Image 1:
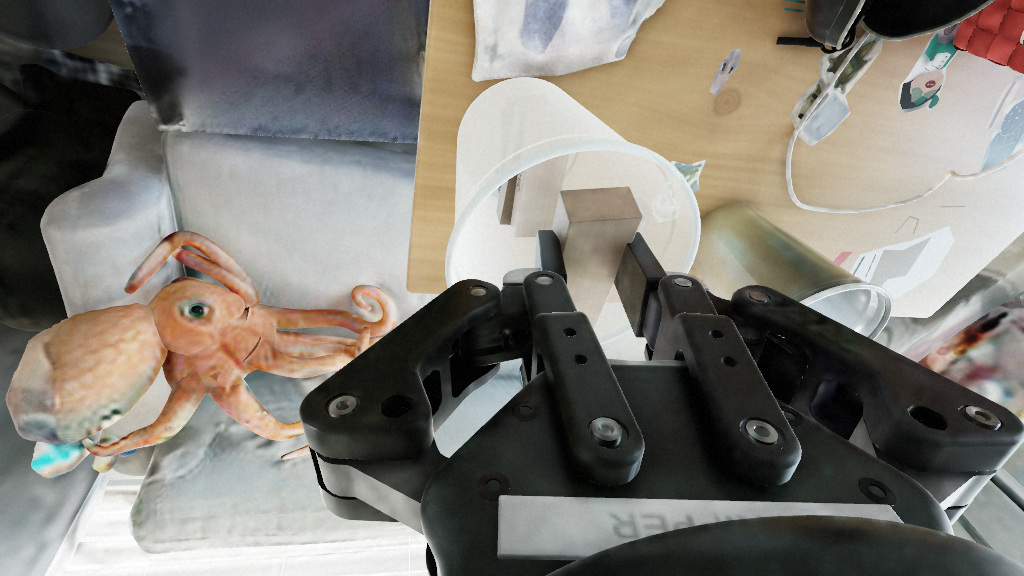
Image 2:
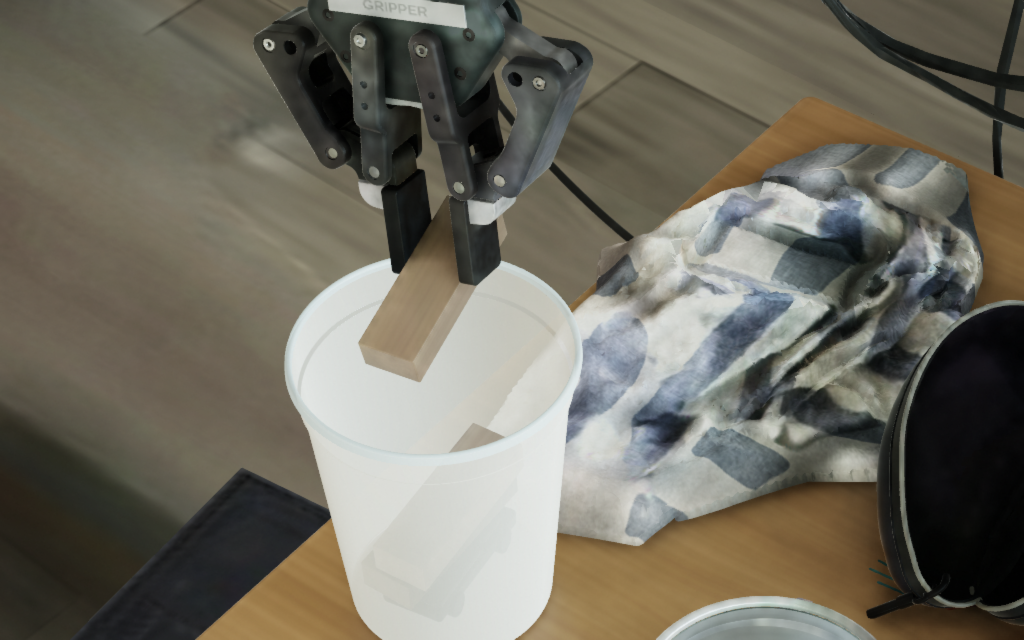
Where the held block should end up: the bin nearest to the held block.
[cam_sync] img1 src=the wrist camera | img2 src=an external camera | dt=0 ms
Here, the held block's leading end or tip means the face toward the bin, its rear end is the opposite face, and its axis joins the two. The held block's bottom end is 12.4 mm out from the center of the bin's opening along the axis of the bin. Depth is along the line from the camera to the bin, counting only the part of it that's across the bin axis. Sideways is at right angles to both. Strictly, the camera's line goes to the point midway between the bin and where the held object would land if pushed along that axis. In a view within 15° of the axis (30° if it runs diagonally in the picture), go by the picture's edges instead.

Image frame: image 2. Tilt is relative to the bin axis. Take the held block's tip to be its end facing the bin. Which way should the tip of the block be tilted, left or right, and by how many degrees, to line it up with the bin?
Left, 7 degrees
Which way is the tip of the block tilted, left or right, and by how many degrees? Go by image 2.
Right, 7 degrees
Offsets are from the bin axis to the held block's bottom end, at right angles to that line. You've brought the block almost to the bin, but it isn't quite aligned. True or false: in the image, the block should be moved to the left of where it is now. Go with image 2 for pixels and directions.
True
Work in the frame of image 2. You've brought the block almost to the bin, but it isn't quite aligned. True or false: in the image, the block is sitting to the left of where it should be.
False
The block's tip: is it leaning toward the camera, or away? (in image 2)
away
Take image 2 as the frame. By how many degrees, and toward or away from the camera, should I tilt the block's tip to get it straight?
12 degrees, toward the camera.
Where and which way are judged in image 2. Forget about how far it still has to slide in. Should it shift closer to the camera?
Yes
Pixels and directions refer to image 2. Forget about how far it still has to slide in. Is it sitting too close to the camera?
No
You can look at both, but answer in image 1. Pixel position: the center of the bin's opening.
x=576, y=268
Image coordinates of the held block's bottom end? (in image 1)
x=574, y=258
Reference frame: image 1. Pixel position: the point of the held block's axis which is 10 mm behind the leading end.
x=580, y=277
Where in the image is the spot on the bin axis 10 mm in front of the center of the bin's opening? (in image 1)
x=582, y=282
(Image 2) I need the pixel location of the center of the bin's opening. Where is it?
x=433, y=351
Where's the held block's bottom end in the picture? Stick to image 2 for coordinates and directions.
x=437, y=298
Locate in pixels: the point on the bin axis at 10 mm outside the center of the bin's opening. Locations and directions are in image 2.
x=431, y=332
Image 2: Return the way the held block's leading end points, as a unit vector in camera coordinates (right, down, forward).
[0.15, 0.56, 0.82]
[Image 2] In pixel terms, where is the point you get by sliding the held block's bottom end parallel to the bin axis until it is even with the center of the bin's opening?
x=439, y=321
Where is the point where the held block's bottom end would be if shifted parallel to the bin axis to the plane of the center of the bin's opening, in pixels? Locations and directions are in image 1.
x=566, y=240
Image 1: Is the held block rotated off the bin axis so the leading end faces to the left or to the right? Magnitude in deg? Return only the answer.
6° right
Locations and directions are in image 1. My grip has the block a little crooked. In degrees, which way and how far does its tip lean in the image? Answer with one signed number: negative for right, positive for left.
-6°
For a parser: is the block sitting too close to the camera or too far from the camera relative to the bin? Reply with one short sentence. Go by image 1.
It is too close to the camera.
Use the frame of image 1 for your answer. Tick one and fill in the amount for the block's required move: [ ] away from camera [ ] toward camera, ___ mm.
Away from camera, 16.8 mm
